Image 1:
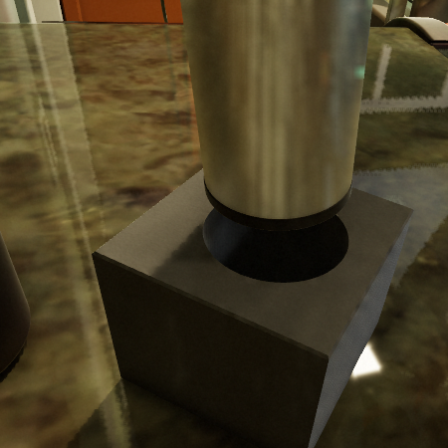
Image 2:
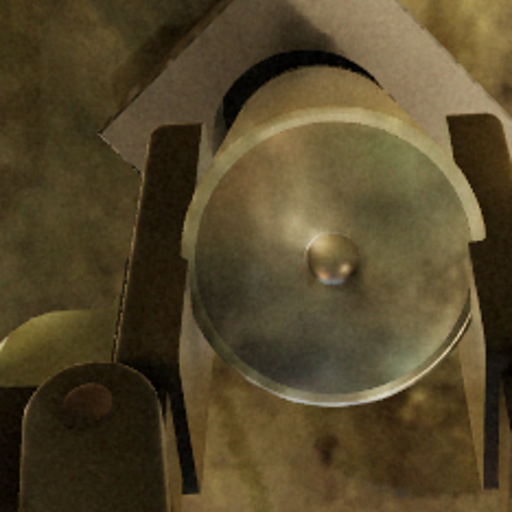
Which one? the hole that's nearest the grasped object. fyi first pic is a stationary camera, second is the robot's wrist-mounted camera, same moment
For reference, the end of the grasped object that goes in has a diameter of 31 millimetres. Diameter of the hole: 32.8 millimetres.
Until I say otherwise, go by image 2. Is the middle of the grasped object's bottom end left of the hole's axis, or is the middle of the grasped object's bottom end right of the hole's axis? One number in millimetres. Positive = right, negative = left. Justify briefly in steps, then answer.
Leading end at (320, 158), hole at (306, 143)
Gap along the axis ≈ 11.3 mm
Pushed straight in, it lands at (318, 144)
Its miss has a component of 12.1 px right
Scale that way ≈ 5.76 px/mm
Offset = 12.1 / 5.76 = 2.1 mm
=> 2.1

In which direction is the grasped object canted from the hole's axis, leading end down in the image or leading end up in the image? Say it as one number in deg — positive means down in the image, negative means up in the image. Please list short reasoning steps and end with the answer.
Leading end at (320, 158)
50 mm back along its center line: (325, 208)
If it were straight, that would be at (331, 245)
The difference has a component of 37.1 px up in the image
At about 7.78 px/mm, that's 37.1 / 7.78 = 4.8 mm
Its tail end leans asin(4.8 / 50) = 6° that way, so its leading end points down in the image
=> 6

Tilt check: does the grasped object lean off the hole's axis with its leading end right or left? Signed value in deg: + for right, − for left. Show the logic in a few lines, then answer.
Leading end at (320, 158)
50 mm back along its center line: (325, 208)
If it were straight, that would be at (331, 245)
The difference has a component of 6.2 px left
At about 8.08 px/mm, that's 6.2 / 8.08 = 0.8 mm
Its tail end leans asin(0.8 / 50) = 1° that way, so its leading end points right
=> 1
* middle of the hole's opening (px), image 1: (277, 231)
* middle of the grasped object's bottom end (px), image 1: (278, 184)
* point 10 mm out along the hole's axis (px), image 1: (280, 194)
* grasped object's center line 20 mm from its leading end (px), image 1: (277, 93)
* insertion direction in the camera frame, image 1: [-0.12, 0.71, 0.69]
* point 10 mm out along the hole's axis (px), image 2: (307, 156)
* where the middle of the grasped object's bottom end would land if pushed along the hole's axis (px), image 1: (275, 226)
